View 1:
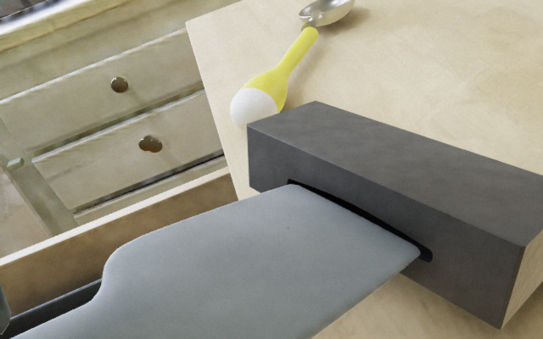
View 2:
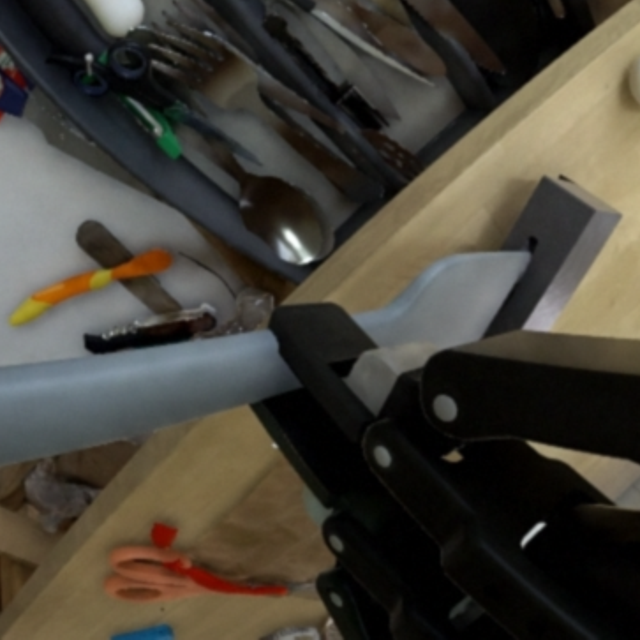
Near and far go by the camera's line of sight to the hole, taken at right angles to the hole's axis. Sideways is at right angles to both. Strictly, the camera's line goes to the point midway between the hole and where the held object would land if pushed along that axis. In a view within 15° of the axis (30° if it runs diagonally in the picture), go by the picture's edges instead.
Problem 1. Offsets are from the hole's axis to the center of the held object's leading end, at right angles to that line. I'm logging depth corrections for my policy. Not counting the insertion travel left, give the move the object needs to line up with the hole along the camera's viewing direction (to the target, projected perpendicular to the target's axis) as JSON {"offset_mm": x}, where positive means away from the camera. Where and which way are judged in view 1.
{"offset_mm": 3}
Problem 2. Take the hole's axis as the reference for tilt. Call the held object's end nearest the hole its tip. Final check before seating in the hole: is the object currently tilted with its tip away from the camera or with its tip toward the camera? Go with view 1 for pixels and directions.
It is tilted with its tip 2° away from the camera.
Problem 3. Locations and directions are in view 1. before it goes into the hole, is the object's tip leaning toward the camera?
no
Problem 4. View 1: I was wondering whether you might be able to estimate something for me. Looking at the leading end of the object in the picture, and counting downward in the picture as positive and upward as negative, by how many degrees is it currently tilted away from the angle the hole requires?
+2°
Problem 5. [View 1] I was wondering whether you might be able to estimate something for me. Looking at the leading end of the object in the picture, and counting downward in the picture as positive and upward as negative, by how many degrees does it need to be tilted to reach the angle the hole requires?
-2°
